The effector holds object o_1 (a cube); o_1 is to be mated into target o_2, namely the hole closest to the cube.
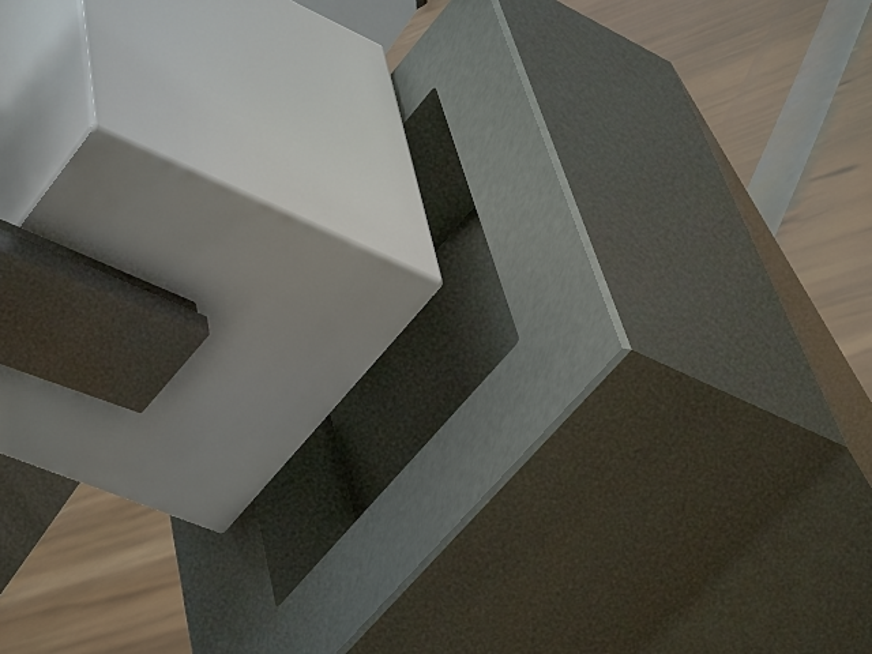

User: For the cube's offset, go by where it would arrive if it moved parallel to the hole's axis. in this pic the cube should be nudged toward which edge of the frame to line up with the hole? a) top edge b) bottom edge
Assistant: b
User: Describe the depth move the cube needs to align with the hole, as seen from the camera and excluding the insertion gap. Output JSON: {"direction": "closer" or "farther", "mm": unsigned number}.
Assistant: {"direction": "closer", "mm": 22.4}
